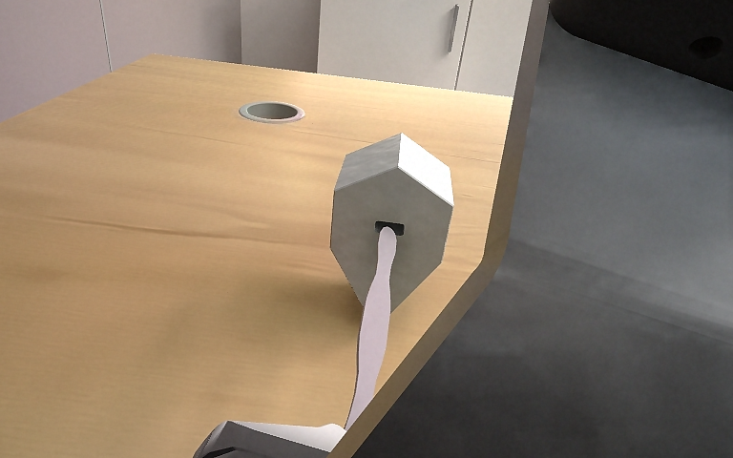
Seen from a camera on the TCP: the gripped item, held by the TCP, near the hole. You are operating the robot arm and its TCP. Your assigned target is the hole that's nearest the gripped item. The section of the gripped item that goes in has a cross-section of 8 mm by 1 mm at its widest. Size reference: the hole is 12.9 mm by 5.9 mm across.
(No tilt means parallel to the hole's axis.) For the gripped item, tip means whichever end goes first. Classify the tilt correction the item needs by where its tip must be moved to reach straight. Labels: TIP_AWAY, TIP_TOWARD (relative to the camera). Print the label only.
TIP_AWAY
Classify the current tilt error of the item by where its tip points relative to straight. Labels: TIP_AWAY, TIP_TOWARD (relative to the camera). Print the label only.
TIP_TOWARD
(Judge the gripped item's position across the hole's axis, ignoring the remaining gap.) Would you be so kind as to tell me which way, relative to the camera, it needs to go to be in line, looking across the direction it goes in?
Away from the camera
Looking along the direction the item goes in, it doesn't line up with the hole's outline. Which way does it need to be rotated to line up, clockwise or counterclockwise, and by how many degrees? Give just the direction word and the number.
counterclockwise 23.3
